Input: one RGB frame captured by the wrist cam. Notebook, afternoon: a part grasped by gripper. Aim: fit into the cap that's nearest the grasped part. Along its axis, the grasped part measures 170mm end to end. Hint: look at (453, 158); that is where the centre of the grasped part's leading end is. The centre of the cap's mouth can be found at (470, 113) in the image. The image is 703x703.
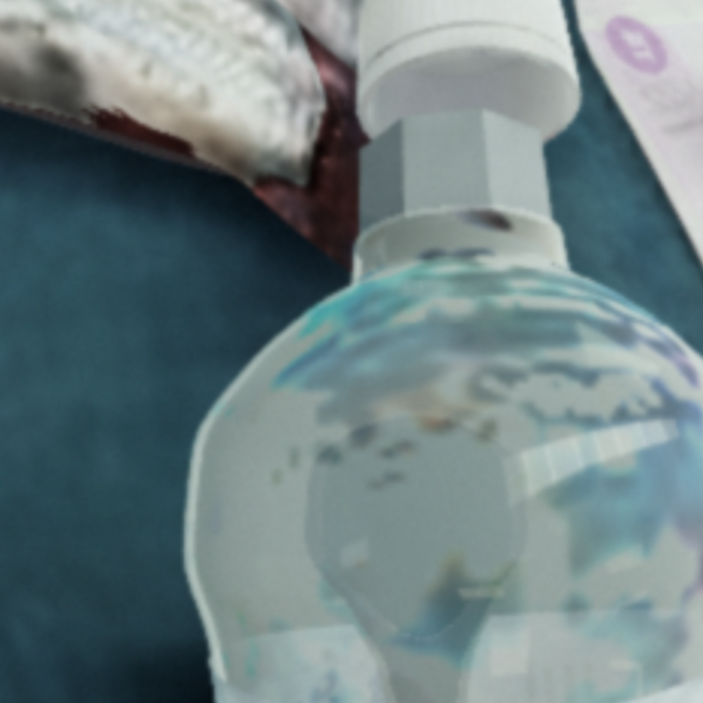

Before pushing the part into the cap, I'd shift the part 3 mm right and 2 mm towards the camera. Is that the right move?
Yes. It's already straight, so go ahead.

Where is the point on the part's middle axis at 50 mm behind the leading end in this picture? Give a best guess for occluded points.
(476, 553)

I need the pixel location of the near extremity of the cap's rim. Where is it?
(466, 52)

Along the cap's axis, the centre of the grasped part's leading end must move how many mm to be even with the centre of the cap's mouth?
6 mm

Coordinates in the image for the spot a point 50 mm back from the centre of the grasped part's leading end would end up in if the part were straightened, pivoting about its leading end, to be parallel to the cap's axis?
(482, 552)

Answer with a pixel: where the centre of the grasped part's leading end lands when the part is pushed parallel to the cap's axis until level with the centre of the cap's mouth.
(450, 120)
